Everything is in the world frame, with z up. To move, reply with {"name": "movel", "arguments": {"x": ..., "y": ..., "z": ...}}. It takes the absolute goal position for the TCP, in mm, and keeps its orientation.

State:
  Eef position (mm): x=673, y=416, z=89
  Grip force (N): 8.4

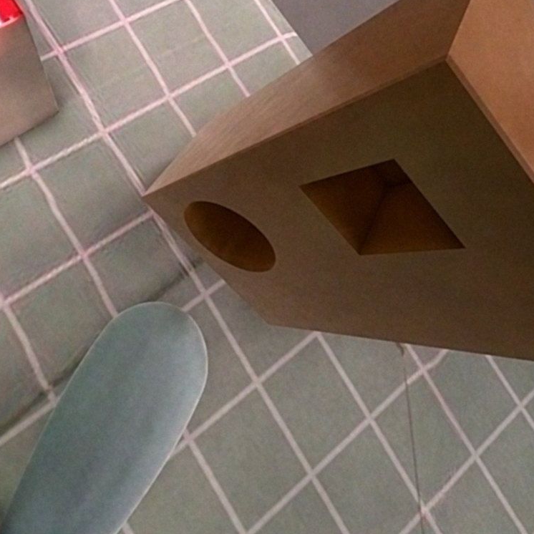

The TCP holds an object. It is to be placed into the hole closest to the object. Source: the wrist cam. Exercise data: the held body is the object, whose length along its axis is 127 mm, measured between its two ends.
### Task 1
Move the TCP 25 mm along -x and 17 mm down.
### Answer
{"name": "movel", "arguments": {"x": 648, "y": 416, "z": 72}}
